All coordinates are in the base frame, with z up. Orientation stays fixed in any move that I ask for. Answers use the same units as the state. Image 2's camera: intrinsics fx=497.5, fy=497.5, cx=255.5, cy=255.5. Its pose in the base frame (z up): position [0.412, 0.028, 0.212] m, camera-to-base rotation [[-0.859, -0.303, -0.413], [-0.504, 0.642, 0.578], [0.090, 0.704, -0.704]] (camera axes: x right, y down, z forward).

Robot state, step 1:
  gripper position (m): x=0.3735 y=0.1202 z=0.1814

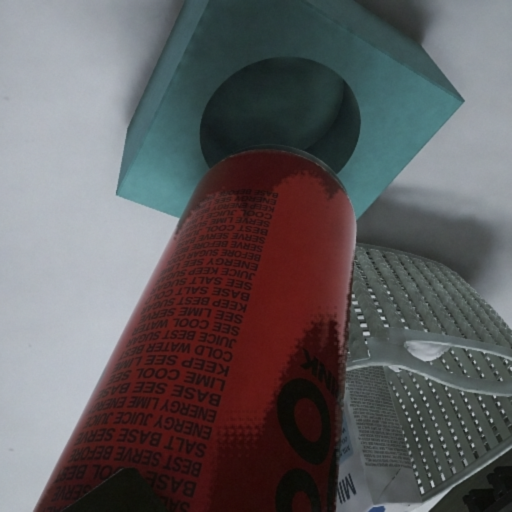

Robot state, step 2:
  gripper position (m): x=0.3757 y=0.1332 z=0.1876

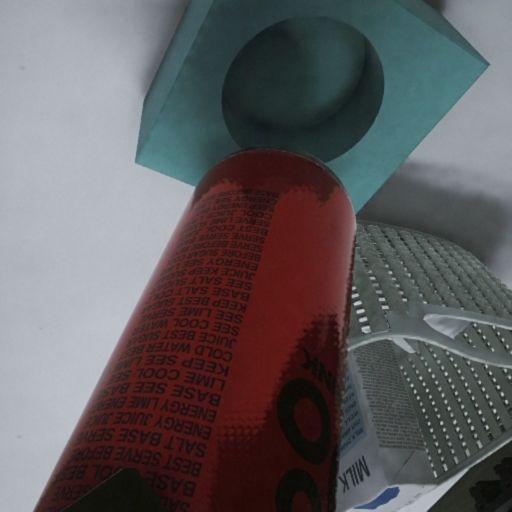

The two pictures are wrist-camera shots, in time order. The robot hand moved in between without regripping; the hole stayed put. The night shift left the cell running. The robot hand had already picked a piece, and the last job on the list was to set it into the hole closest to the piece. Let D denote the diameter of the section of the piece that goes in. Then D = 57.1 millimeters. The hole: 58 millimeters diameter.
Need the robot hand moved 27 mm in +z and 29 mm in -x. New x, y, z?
x=0.3467 y=0.1332 z=0.2146
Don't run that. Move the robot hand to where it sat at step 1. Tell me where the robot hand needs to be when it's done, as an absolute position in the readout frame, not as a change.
x=0.3735 y=0.1202 z=0.1814
